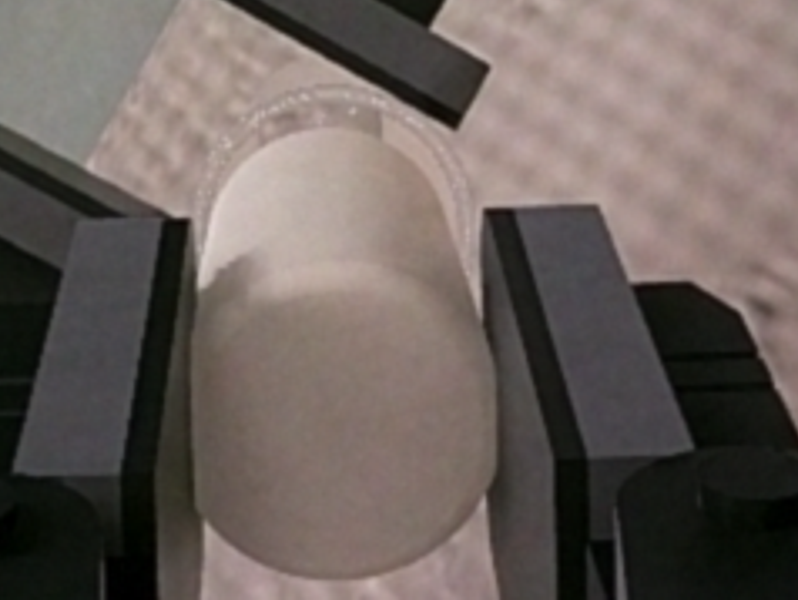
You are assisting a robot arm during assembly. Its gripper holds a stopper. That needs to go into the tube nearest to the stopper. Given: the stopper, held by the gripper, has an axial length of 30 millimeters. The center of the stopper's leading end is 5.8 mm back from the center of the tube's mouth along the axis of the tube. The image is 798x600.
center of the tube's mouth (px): (333, 231)
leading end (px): (328, 238)
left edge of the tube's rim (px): (206, 231)
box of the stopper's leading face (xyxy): [208, 122, 447, 352]
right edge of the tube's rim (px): (459, 231)
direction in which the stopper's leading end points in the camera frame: [-0.02, -0.14, 0.99]
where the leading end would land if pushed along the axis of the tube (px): (327, 231)
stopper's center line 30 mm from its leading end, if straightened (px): (330, 279)
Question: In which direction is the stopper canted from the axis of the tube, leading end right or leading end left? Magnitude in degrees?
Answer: left, 0.8 degrees
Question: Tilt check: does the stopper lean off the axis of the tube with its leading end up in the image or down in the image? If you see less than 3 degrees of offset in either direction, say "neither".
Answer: up
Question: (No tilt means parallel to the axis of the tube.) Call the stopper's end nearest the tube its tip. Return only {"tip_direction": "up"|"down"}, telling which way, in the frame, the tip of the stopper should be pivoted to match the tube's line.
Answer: {"tip_direction": "down"}
